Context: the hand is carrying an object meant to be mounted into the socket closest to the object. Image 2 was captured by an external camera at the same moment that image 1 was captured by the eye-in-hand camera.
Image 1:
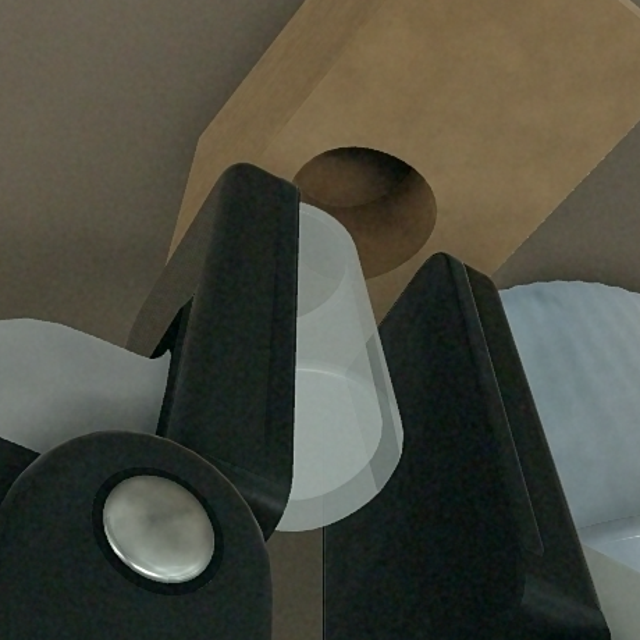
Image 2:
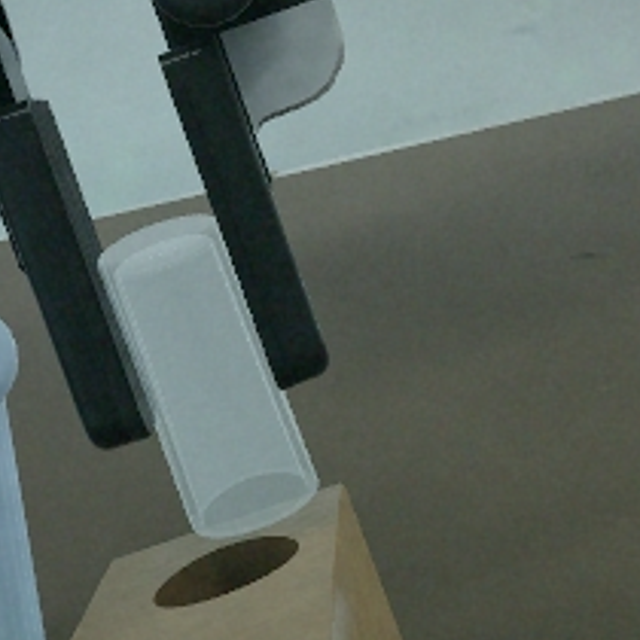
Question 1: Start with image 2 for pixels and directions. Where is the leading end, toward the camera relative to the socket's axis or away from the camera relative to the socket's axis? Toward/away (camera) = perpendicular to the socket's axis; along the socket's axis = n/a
Away
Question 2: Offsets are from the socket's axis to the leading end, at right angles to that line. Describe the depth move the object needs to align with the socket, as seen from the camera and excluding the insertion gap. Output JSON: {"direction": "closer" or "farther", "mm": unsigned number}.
{"direction": "closer", "mm": 7.0}
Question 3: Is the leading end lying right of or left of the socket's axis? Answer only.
Right
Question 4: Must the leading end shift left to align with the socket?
Yes
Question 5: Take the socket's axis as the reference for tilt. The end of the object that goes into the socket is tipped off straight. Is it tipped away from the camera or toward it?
away
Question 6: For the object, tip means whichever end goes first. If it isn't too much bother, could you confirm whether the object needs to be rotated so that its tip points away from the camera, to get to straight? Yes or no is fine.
No
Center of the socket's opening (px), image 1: (358, 215)
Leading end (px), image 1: (285, 265)
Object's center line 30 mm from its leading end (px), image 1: (302, 417)
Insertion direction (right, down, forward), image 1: [-0.04, -0.38, 0.92]
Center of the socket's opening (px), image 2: (225, 569)
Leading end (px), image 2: (254, 501)
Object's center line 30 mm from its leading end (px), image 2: (169, 273)
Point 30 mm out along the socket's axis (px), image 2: (131, 326)
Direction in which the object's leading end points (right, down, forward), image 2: [0.31, 0.90, 0.31]
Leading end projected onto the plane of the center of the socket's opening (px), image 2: (267, 534)
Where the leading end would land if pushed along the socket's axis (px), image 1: (286, 244)
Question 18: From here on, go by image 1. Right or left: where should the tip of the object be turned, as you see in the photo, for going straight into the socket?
right
